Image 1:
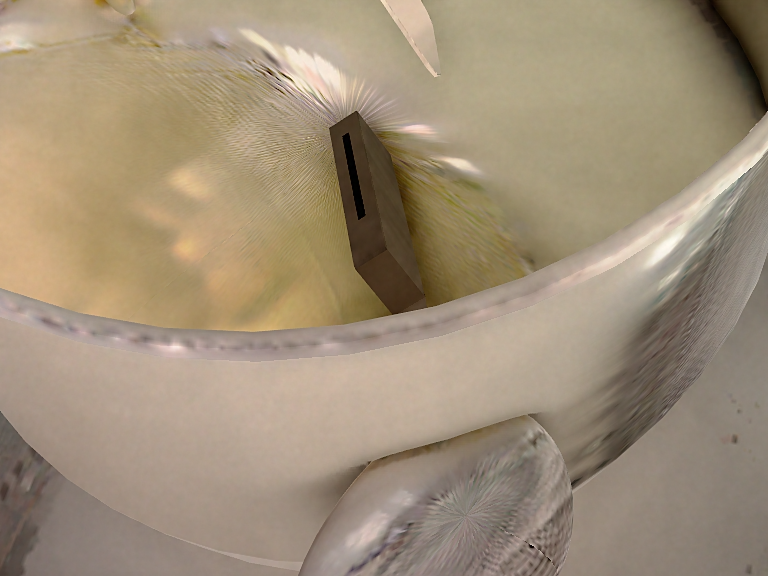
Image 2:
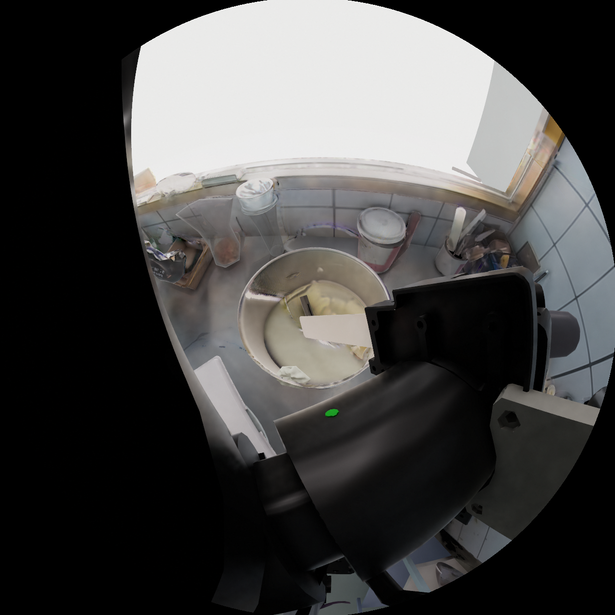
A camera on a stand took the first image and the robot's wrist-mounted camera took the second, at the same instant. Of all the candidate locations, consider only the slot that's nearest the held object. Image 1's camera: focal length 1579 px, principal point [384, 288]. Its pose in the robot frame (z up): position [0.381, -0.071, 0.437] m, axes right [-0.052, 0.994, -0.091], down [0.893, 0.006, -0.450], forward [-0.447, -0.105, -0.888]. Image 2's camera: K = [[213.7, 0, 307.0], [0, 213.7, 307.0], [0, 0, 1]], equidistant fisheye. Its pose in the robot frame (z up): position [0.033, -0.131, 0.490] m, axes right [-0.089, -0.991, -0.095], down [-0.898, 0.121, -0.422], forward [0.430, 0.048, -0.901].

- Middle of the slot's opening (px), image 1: [353, 174]
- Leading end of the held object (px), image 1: [435, 50]
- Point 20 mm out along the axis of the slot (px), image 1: [304, 111]
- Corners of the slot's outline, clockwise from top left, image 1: [342, 136], [348, 132], [365, 215], [358, 220]
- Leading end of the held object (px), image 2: [301, 326]
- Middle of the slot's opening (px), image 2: [311, 313]
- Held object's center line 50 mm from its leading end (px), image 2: [315, 327]
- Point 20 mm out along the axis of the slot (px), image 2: [316, 313]
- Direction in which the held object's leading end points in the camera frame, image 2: [-0.44, 0.05, 0.90]
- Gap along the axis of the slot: 8.2 mm
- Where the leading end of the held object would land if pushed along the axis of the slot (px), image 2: [299, 326]
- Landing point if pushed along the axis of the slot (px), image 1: [453, 76]
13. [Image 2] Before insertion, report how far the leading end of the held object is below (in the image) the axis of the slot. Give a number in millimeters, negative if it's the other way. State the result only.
22.0
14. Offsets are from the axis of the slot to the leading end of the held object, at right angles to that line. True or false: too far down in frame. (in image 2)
True
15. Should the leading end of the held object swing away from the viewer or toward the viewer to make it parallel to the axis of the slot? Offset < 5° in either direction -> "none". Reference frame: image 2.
none
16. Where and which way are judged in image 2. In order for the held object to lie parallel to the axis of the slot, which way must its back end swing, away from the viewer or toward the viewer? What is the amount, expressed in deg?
0°
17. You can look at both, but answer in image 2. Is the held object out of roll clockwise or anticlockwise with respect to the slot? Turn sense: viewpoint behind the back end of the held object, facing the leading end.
Clockwise
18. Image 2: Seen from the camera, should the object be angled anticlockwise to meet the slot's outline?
Yes
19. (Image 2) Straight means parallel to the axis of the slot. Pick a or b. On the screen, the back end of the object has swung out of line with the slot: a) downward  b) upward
a
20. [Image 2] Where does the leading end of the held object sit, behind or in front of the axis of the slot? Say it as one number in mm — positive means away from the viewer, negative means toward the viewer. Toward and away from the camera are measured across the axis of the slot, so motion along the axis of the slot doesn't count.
-25.4
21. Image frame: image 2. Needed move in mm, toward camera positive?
-25.4 mm
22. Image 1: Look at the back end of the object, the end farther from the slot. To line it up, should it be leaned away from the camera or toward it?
Toward it
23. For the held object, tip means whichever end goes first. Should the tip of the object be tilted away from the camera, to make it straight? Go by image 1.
Yes
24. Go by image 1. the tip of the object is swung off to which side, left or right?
left
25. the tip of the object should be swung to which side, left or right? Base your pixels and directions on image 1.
right
